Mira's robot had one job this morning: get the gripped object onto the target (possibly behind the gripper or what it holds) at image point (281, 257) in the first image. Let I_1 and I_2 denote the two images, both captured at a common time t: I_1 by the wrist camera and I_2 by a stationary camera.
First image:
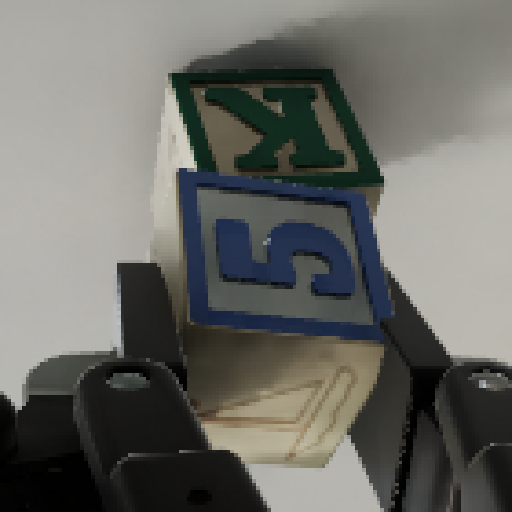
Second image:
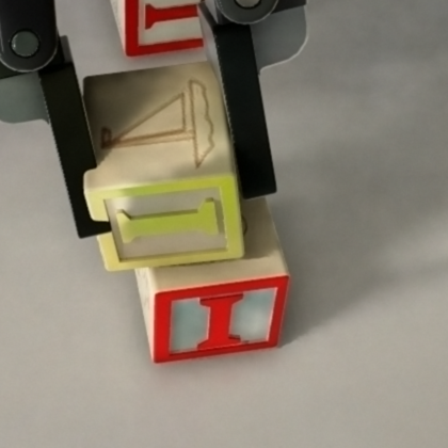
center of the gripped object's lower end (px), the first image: (244, 249)
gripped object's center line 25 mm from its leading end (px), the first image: (261, 380)
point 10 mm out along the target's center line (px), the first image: (297, 304)
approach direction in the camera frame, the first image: [-0.14, -0.70, 0.70]
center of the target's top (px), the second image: (208, 226)
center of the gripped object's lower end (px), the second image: (170, 206)
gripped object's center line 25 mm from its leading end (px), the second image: (157, 135)
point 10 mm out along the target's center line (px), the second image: (210, 198)
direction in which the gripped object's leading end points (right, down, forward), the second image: [0.16, 0.66, 0.74]
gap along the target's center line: 2.3 mm
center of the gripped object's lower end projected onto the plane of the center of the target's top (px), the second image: (170, 213)
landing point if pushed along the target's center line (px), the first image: (240, 238)

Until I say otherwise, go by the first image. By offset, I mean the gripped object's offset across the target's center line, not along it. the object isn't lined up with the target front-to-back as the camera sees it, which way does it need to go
back, away from the camera

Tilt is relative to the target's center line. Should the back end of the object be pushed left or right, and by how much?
Right, 7°

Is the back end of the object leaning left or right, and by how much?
Left, 7°

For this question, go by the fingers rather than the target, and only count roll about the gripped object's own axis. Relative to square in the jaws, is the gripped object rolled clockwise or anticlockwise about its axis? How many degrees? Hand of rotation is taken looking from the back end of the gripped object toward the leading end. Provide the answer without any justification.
clockwise, 8°

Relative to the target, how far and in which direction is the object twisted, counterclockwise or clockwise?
It's twisted 7° clockwise.

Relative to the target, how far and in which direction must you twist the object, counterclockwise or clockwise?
Twist it 7° counterclockwise.
